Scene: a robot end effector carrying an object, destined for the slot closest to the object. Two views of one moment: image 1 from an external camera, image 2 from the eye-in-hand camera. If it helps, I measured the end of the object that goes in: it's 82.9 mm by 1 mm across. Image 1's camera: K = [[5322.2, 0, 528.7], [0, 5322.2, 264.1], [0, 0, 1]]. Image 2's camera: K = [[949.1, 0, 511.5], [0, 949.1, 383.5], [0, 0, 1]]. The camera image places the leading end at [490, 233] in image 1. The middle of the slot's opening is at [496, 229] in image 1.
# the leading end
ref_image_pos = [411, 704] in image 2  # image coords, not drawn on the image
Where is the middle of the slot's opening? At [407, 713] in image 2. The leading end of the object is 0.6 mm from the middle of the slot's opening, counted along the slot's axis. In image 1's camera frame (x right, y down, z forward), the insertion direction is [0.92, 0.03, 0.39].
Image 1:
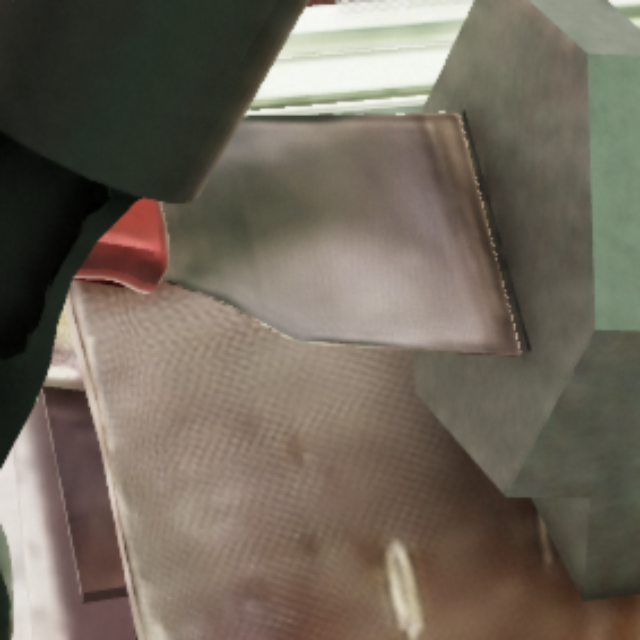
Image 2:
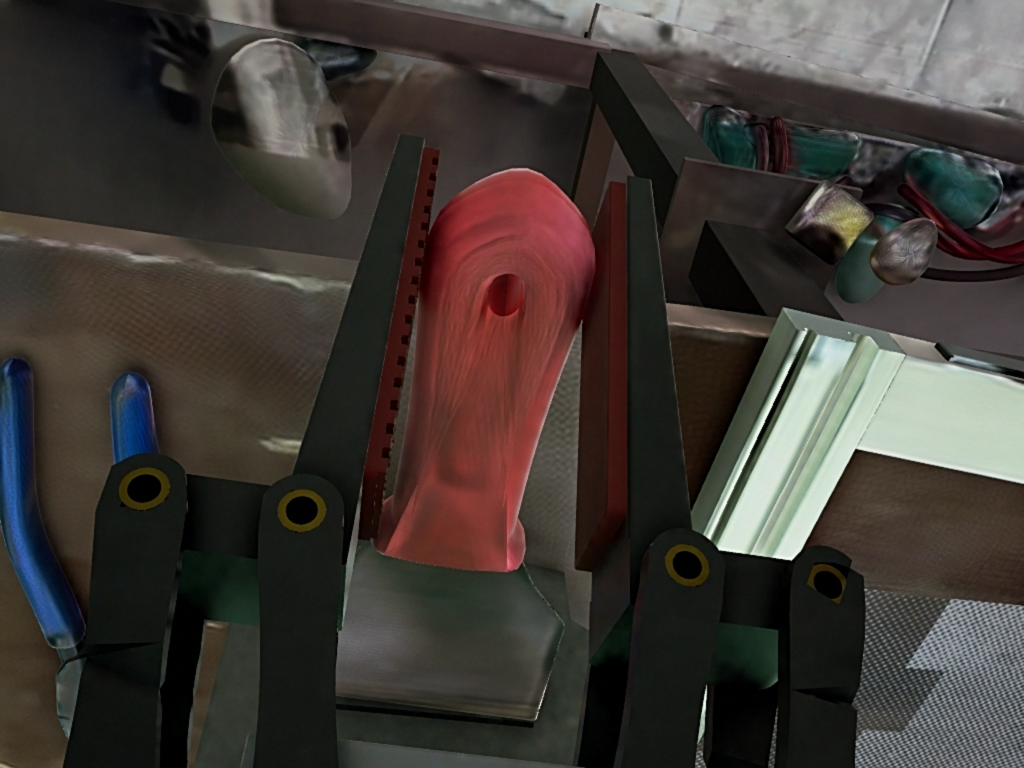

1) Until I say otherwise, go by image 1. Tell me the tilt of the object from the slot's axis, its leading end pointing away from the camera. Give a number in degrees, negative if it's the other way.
0

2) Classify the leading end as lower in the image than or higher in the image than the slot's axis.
lower

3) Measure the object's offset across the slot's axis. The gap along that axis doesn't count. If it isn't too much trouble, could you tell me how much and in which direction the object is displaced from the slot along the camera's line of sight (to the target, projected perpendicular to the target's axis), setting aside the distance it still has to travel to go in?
3 mm away from the camera

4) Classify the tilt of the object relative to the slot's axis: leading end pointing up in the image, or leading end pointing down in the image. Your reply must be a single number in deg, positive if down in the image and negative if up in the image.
-1

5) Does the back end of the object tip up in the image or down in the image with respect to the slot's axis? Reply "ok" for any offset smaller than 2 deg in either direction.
ok

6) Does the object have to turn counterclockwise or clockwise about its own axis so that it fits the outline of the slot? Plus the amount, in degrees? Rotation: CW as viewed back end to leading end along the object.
2 deg counterclockwise

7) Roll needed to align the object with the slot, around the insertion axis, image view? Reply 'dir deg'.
ccw 2
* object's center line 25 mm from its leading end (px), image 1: [404, 231]
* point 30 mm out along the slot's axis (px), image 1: [392, 225]
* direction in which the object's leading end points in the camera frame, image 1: [0.92, 0.02, 0.38]
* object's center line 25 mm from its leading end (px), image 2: [418, 669]
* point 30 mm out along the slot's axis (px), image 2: [417, 672]
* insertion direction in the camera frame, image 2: [-0.17, 0.66, 0.73]
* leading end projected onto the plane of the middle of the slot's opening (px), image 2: [411, 705]
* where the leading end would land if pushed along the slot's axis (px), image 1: [492, 233]

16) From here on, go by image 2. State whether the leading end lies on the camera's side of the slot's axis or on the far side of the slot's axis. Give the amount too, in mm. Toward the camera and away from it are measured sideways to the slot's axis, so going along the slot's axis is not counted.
3 mm to the far side

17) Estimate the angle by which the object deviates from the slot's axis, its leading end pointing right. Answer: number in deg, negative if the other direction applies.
0
